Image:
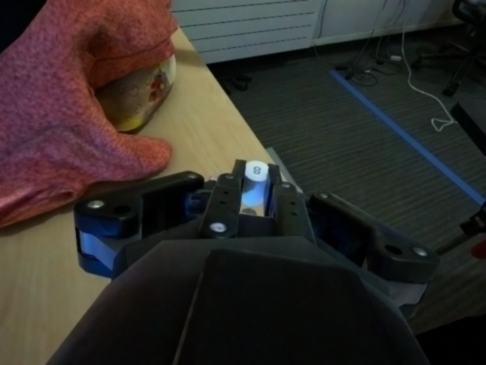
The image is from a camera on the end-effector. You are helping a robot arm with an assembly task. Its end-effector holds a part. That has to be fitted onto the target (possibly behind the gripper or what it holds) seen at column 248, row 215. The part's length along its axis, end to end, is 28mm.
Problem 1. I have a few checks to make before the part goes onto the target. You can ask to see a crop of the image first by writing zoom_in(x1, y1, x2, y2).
zoom_in(210, 130, 310, 230)
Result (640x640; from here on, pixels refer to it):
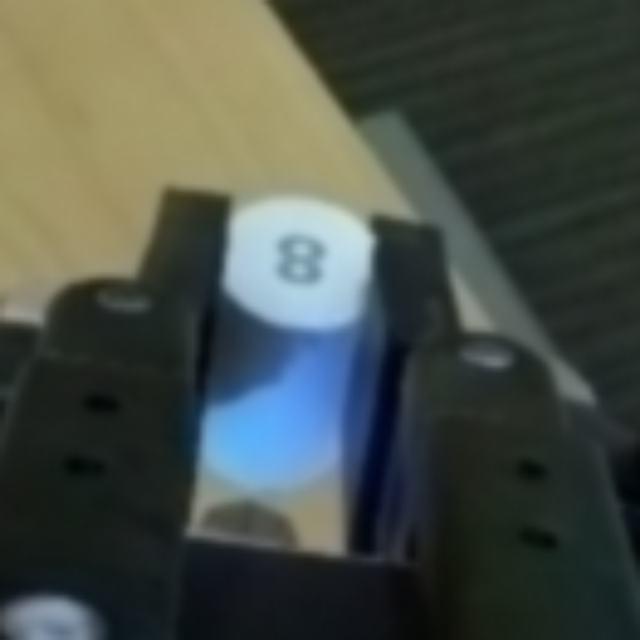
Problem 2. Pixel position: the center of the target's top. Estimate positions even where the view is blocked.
[246, 546]
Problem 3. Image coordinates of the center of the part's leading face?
[266, 420]
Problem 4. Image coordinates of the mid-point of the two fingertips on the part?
[288, 289]
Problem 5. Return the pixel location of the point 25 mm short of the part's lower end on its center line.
[296, 276]
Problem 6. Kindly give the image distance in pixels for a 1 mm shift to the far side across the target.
7.2
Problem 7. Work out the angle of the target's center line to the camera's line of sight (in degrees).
32.0 degrees
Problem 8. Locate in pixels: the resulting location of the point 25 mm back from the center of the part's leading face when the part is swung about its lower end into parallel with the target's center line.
[293, 272]
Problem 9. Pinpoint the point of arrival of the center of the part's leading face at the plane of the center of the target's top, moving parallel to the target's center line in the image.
[247, 525]
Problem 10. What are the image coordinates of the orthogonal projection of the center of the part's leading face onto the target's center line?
[264, 443]
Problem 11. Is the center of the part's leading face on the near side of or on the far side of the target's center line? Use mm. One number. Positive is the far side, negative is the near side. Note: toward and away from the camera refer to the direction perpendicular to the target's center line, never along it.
3
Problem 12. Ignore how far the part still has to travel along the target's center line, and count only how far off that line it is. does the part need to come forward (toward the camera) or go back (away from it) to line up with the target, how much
forward, 3 mm
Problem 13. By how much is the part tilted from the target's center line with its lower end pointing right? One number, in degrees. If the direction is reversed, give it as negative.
-0.9
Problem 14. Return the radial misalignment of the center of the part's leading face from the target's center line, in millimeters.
3 mm
